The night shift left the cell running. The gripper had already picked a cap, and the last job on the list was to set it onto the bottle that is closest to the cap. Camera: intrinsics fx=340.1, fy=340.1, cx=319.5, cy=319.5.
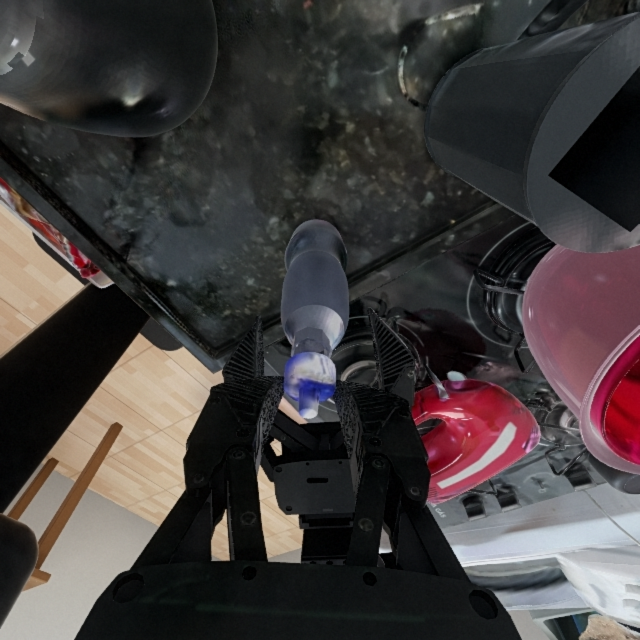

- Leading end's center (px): [310, 368]
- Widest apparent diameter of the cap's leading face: 50 px
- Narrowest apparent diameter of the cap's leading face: 33 px
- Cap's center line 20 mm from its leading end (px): [308, 396]
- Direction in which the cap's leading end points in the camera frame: [0.02, -0.66, 0.75]
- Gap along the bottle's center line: 13.2 mm
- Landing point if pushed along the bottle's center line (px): [310, 354]
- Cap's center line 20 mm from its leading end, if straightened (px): [309, 393]
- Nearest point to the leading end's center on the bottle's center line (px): [309, 367]
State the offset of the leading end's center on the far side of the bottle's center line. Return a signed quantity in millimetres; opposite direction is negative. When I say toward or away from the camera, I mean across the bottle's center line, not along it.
+0.5
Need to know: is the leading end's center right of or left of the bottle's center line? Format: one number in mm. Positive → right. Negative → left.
+0.3
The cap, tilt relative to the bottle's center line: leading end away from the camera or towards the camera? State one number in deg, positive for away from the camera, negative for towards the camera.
-7.9
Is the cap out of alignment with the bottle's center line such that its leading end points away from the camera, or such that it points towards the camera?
Towards
